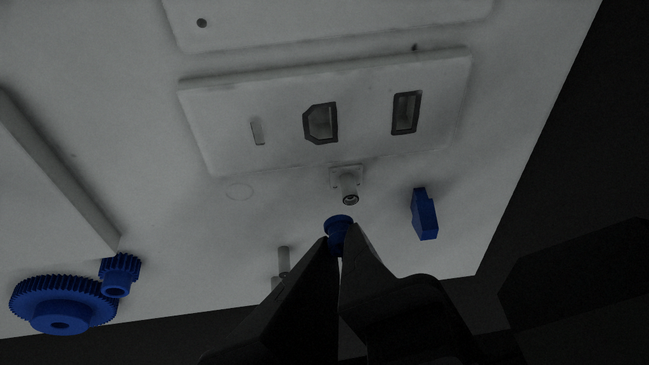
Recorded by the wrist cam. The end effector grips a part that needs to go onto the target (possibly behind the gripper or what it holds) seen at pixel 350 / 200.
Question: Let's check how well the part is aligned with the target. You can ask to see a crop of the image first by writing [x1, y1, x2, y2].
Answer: [290, 170, 390, 270]
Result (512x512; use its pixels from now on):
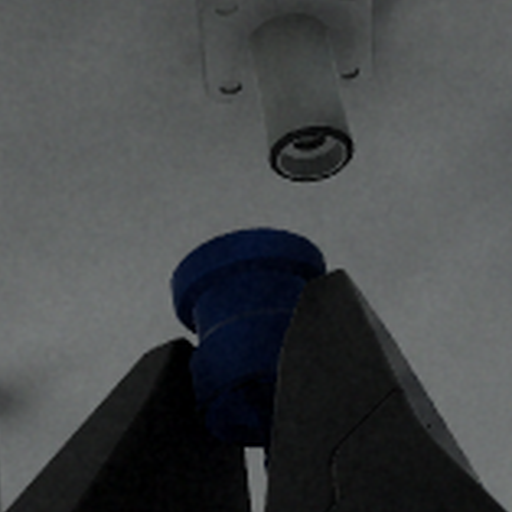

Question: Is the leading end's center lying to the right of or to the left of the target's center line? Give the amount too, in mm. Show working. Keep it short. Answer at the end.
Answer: Leading end at [246, 271], target at [312, 157]
Gap along the axis ≈ 14.5 mm
Pushed straight on, it lands at [226, 149]
Its miss has a component of 82.7 px to the left
Scale that way ≈ 10.29 px/mm
Offset = 82.7 / 10.29 = 8.0 mm
Answer: 8.0 mm left

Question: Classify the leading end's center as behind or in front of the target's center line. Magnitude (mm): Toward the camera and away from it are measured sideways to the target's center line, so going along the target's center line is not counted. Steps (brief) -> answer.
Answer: Leading end at [246, 271], target at [312, 157]
Gap along the axis ≈ 14.5 mm
Pushed straight on, it lands at [226, 149]
Its miss has a component of 23.2 px toward the viewer
Scale that way ≈ 6.24 px/mm
Offset = 23.2 / 6.24 = 3.7 mm
Answer: 3.7 mm in front

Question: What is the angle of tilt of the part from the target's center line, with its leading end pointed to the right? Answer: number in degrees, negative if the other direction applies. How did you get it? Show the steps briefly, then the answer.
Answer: Leading end at [246, 271]
10 mm back along its center line: [264, 362]
If it were straight, that would be at [262, 362]
The difference has a component of 2.5 px to the right
At about 11.21 px/mm, that's 2.5 / 11.21 = 0.2 mm
Its back end leans asin(0.2 / 10) = 1° that way, so its leading end points to the left
Answer: -1
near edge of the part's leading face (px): [237, 227]
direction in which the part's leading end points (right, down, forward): [-0.14, -0.76, 0.64]
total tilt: 2°
